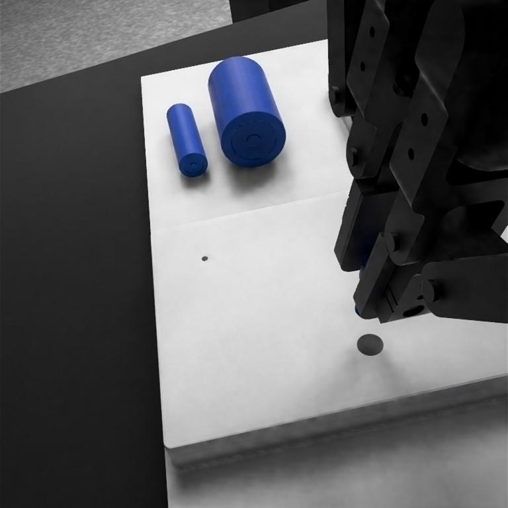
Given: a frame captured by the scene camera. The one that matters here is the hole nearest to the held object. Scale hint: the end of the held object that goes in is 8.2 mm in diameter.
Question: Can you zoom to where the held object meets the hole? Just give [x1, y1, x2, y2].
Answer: [330, 270, 430, 370]
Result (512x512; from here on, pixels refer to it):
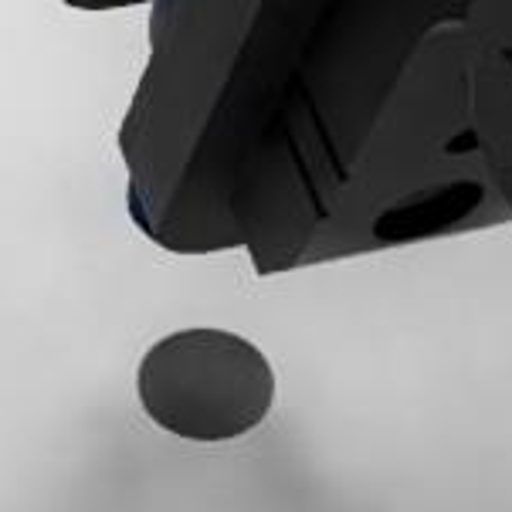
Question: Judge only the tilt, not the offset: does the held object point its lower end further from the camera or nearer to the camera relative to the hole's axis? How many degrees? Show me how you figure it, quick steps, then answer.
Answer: Lower end at (186, 203)
10 mm back along its center line: (217, 128)
If it were straight, that would be at (188, 108)
The difference has a component of 16.5 px nearer to the camera
At about 11.87 px/mm, that's 16.5 / 11.87 = 1.4 mm
Its tail end leans asin(1.4 / 10) = 8° that way, so its lower end points further from the camera
So: Further, 8 deg
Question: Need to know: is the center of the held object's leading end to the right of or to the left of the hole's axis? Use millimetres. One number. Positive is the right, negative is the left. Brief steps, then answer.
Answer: Lower end at (186, 203), hole at (205, 383)
Gap along the axis ≈ 11.1 mm
Pushed straight in, it lands at (185, 301)
Its miss has a component of 21.8 px to the left
Scale that way ≈ 14.73 px/mm
Offset = 21.8 / 14.73 = 1.5 mm
So: -1.5
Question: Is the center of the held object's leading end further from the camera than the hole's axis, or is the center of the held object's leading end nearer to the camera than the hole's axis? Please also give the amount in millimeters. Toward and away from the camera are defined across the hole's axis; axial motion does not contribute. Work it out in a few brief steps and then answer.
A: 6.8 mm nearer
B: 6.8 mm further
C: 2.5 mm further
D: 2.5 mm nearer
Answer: Lower end at (186, 203), hole at (205, 383)
Gap along the axis ≈ 11.1 mm
Pushed straight in, it lands at (185, 301)
Its miss has a component of 80.4 px further from the camera
Scale that way ≈ 11.84 px/mm
Offset = 80.4 / 11.84 = 6.8 mm
So: B
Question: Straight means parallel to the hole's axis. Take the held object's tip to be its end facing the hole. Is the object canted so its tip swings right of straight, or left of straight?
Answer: Left
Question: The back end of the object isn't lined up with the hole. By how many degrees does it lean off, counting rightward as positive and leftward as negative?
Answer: +11°
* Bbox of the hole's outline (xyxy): [139, 329, 272, 438]
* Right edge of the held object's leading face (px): (248, 211)
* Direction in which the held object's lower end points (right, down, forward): [-0.04, 0.56, 0.82]
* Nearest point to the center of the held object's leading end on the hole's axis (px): (207, 285)
